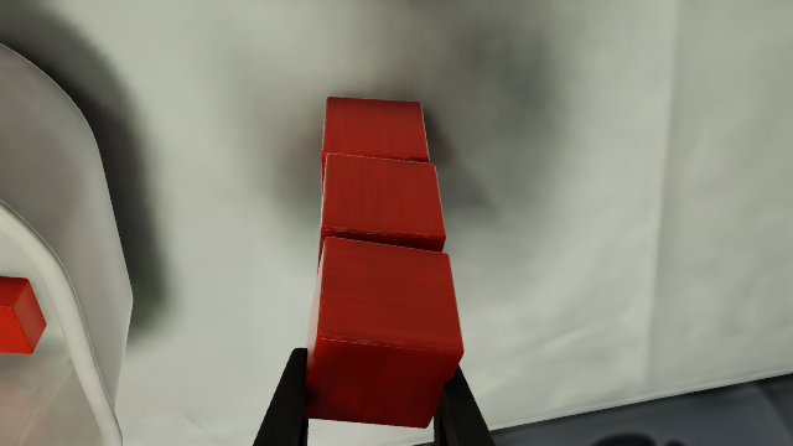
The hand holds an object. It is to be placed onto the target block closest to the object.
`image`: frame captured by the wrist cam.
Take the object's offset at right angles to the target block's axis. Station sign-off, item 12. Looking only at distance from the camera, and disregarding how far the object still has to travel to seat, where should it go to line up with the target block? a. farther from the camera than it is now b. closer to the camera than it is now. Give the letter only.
b
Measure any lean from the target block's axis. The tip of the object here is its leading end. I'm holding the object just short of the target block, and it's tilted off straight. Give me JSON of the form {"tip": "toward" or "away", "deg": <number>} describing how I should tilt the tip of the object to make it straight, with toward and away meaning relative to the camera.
{"tip": "toward", "deg": 3}
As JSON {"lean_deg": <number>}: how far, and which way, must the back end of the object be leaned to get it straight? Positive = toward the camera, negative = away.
{"lean_deg": -3}
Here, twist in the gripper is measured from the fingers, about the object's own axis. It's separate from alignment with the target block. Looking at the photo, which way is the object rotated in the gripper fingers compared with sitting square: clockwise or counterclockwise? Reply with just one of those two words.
clockwise
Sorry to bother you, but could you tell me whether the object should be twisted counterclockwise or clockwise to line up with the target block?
Counterclockwise
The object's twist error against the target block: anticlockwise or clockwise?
The twist error is clockwise.
